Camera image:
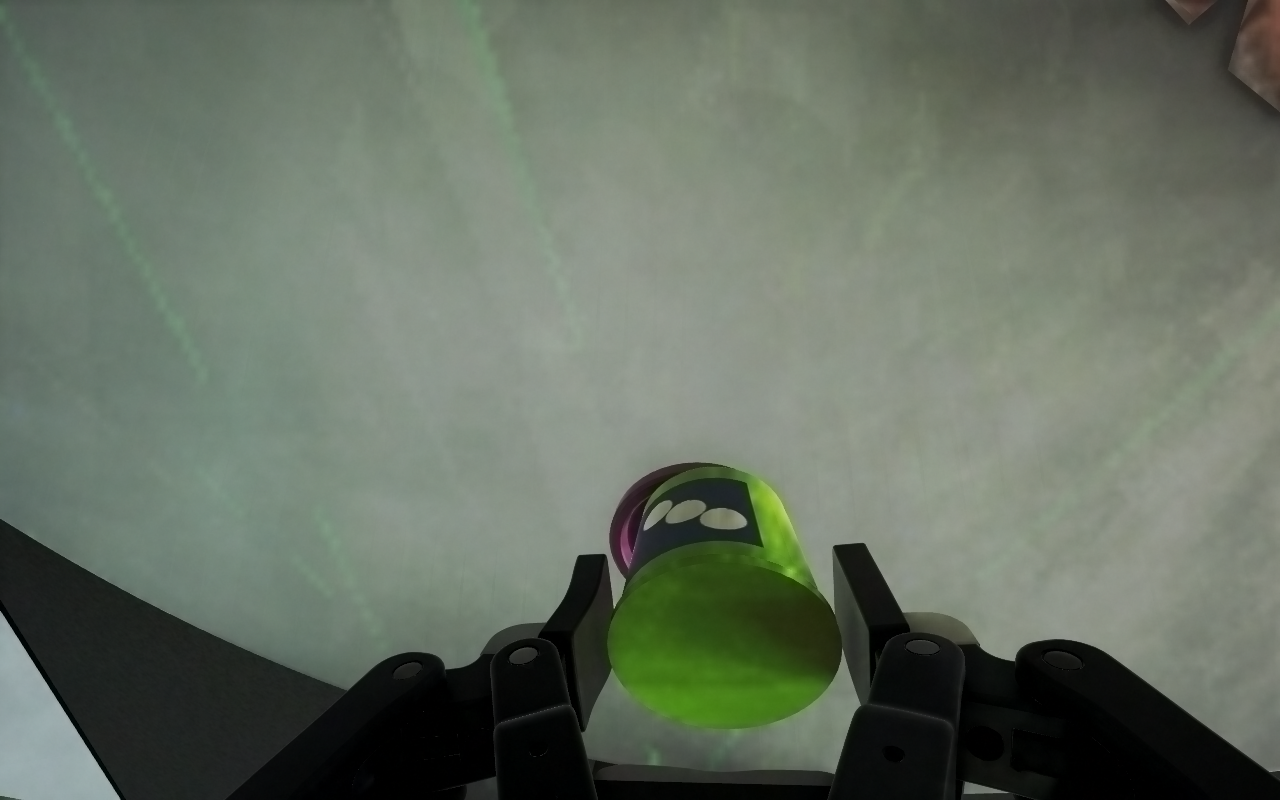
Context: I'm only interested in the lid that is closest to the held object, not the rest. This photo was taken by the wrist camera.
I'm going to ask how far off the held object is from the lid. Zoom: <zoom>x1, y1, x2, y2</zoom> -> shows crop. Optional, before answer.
<zoom>550, 270, 960, 680</zoom>
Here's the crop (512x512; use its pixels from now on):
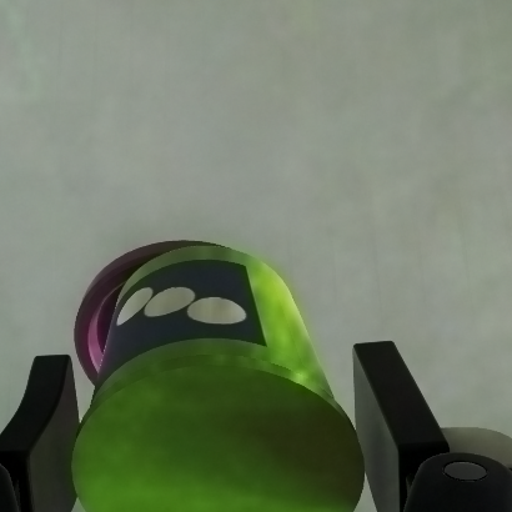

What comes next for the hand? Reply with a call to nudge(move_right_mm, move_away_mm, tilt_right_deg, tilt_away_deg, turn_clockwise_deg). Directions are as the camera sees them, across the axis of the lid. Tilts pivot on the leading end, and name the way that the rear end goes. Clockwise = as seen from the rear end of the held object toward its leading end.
nudge(-3.0, 11.5, -5, 2, 0)
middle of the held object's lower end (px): [204, 315]
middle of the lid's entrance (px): [184, 347]
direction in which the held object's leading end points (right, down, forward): [0.09, -0.42, 0.90]
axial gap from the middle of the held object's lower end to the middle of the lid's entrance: 2.3 mm
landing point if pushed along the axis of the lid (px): [205, 308]
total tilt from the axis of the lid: 5.3°
